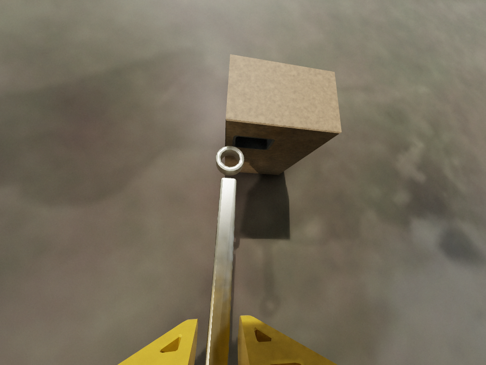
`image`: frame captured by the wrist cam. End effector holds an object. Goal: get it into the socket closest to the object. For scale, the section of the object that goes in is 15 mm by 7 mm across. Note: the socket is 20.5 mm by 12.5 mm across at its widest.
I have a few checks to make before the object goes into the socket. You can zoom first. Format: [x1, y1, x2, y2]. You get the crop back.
[130, 110, 300, 280]
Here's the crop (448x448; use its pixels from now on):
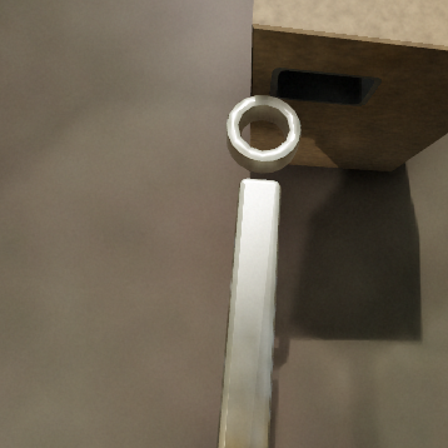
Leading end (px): (265, 102)
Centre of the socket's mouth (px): (322, 88)
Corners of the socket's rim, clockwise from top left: (279, 69), (376, 79), (359, 104), (274, 97)
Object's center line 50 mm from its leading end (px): (247, 363)
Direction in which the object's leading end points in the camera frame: [0.03, -0.95, 0.32]
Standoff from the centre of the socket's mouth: 6 mm
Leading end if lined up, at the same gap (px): (322, 112)
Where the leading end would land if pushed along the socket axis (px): (266, 77)
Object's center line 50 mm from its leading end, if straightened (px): (250, 358)
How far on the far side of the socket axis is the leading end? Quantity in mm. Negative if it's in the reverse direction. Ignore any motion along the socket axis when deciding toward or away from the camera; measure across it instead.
-4
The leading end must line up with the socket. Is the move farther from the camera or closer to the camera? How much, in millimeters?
Farther, 4 mm
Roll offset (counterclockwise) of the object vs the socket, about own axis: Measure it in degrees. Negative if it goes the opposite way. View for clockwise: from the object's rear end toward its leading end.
0
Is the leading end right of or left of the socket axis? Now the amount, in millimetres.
Left, 12 mm
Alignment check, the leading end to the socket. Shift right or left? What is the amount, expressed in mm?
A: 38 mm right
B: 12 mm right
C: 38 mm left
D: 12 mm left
B
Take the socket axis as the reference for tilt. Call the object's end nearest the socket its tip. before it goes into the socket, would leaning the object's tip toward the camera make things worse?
no
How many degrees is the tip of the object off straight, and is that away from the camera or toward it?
6°, away from the camera
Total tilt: 6°
